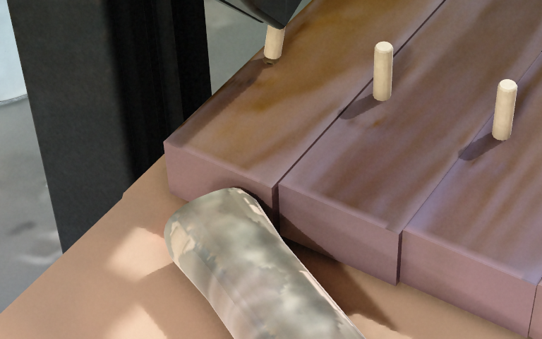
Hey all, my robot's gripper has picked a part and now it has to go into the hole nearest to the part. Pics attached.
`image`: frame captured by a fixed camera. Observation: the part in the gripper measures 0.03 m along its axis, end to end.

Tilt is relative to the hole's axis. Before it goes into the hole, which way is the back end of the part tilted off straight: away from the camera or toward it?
The back end is tilted 14° away from the camera.
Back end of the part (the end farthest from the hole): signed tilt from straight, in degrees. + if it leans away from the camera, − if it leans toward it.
14°
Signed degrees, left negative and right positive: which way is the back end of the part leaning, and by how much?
+10°
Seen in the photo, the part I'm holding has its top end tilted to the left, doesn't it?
No
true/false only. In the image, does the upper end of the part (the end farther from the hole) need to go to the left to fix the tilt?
true
